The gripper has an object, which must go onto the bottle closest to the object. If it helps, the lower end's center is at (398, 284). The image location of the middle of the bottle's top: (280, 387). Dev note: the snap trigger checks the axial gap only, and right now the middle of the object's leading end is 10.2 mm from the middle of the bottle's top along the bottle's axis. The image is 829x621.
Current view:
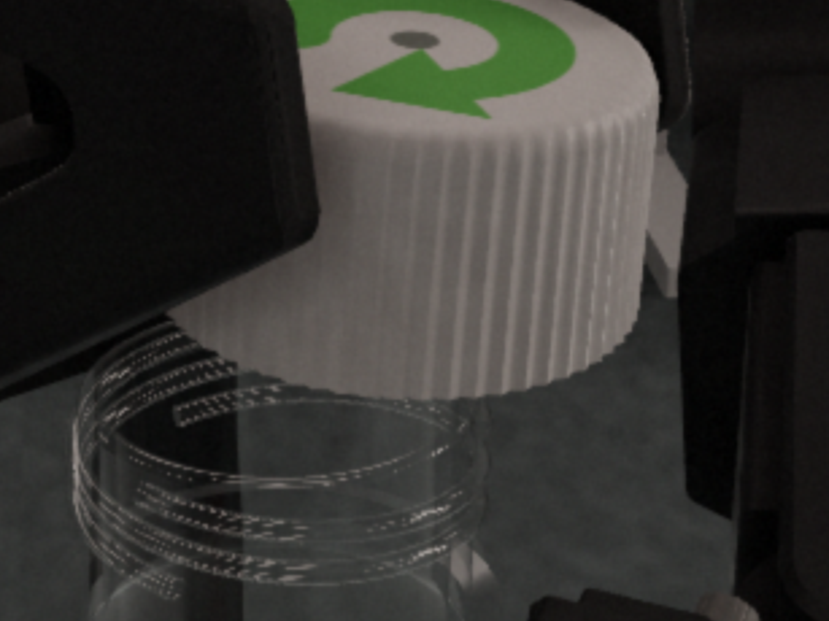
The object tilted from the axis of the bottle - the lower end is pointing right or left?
left
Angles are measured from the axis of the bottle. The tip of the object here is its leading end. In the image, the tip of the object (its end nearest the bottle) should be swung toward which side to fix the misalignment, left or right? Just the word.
right
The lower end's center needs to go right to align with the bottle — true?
no
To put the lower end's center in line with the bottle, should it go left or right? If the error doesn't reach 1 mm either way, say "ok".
left
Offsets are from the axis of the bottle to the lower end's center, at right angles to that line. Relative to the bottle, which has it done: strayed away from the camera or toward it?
toward
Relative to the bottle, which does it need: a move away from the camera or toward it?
away
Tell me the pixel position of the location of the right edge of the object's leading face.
(637, 295)
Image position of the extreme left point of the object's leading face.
(154, 272)
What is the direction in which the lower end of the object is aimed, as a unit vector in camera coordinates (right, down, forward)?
[-0.09, 0.90, 0.42]
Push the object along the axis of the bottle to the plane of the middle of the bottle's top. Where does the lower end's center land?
(393, 421)
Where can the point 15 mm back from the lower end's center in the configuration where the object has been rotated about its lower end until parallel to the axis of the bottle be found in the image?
(406, 68)
